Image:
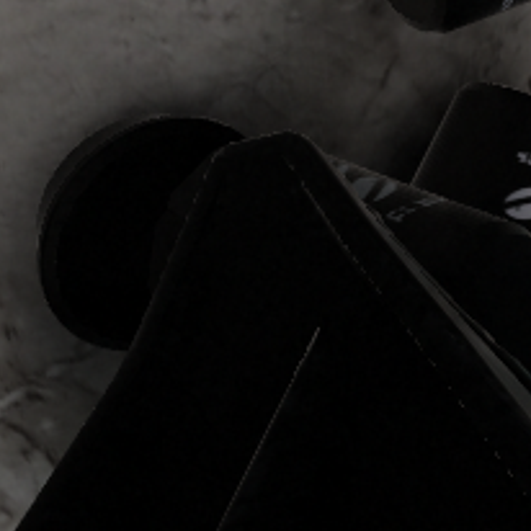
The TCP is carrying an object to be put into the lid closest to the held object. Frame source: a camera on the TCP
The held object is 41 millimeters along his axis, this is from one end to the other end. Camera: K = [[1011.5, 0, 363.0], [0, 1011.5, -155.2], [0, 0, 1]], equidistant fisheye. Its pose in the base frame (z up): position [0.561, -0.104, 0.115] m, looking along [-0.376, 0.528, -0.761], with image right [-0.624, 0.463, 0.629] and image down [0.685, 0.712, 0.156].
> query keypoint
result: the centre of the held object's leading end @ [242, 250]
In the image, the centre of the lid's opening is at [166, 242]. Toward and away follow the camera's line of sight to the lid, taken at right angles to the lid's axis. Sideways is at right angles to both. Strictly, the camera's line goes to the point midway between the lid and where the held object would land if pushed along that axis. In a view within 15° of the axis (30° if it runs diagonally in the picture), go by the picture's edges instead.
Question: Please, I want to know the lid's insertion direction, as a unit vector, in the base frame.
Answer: [0.00, 0.00, -1.00]
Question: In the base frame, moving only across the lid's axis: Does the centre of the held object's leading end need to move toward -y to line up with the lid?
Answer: yes
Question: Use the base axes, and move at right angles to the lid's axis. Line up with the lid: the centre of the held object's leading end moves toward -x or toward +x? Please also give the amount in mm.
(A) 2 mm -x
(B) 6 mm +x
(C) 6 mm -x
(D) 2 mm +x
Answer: B
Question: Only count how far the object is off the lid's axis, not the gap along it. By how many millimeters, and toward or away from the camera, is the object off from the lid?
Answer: 2 mm away from the camera.
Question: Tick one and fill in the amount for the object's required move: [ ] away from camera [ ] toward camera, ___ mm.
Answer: Toward camera, 2 mm
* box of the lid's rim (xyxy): [56, 134, 265, 340]
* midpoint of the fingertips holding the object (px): [413, 207]
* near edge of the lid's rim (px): [92, 177]
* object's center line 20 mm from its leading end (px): [353, 292]
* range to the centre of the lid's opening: 14.0 cm
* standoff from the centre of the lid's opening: 10 mm
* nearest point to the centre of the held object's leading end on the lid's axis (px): [203, 276]
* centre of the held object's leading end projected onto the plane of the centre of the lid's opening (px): [204, 218]
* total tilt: 12.7°
